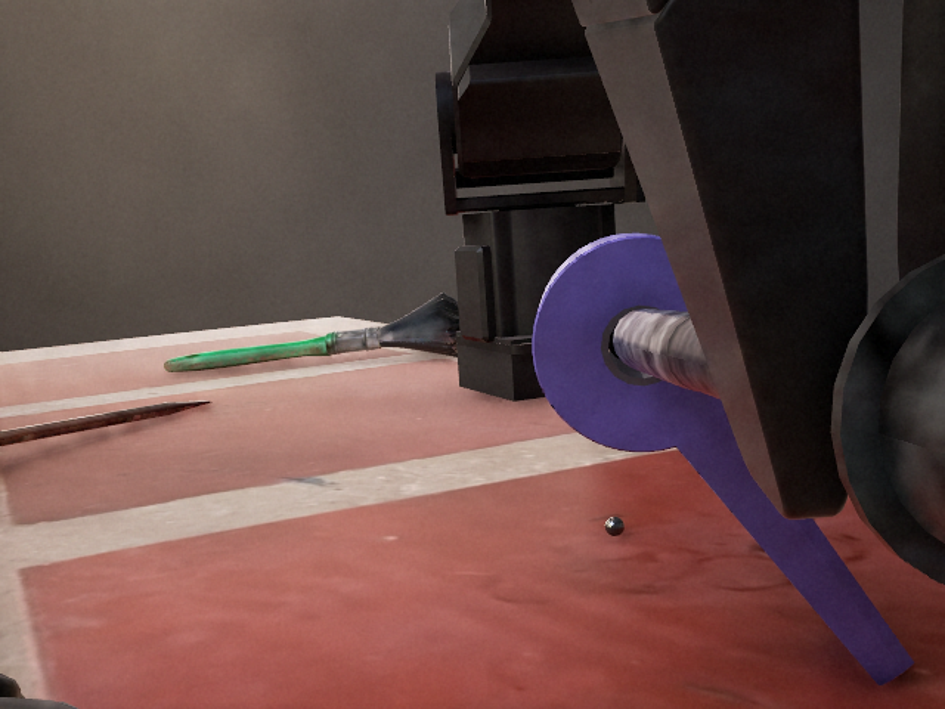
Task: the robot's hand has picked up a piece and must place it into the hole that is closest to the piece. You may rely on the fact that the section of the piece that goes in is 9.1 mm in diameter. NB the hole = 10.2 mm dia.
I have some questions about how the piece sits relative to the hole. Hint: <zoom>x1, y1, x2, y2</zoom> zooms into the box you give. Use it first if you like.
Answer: <zoom>550, 240, 720, 410</zoom>
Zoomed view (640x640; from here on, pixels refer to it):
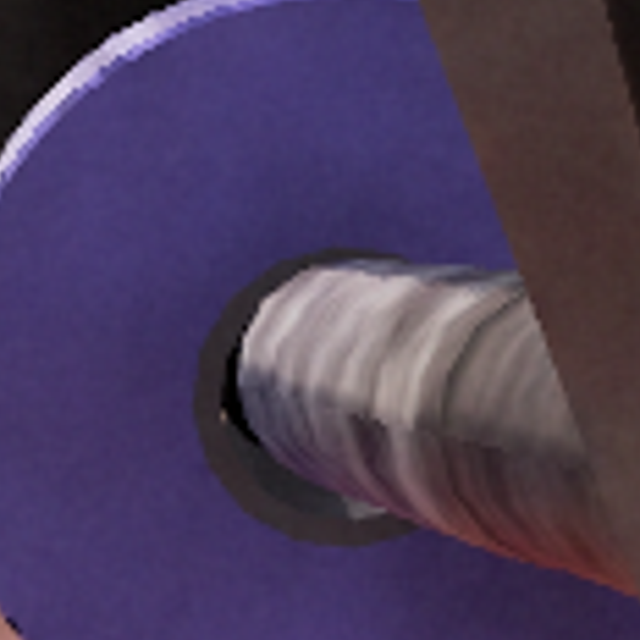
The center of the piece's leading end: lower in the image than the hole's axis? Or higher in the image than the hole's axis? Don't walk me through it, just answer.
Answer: Higher
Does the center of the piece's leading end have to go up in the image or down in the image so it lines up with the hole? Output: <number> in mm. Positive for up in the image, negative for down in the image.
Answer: -1.6
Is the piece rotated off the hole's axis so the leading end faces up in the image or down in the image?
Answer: Down
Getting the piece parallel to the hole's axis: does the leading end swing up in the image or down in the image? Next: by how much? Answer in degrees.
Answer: Up, 4°
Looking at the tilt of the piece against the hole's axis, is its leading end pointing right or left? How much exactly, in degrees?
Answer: Left, 6°
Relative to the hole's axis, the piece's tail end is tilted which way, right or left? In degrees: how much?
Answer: Right, 6°
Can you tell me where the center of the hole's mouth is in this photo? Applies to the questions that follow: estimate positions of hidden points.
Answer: [345, 398]
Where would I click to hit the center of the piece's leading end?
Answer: [345, 372]
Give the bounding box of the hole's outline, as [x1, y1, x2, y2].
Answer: [222, 276, 468, 518]
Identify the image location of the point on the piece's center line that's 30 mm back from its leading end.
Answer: [506, 407]
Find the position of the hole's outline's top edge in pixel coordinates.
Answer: [347, 274]
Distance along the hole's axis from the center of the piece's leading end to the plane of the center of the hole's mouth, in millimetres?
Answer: Can't tell exactly when looking along the axis: roughly 0 to 9 mm. A side view would settle it.
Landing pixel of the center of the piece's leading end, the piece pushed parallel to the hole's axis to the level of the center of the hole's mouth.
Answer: [337, 359]
